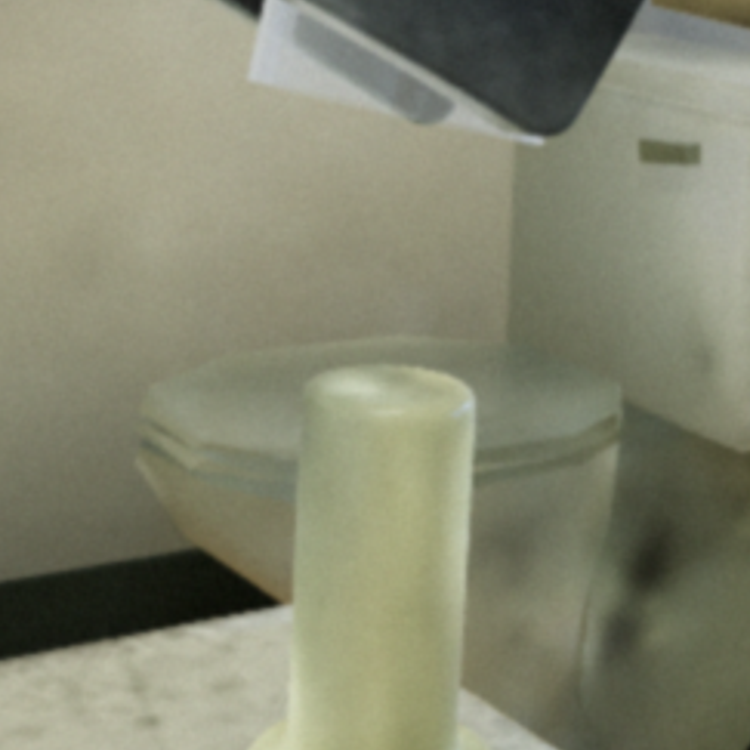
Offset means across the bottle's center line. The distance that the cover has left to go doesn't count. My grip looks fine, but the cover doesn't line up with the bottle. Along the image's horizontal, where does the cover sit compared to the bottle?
To the left of it.
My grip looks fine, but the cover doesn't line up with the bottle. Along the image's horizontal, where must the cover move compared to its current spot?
To the right of it.
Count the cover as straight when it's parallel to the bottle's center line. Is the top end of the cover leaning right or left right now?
Right
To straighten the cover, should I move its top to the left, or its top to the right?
Top to the left
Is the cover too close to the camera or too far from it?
Too far
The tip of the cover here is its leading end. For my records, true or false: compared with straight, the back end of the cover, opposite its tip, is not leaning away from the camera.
False
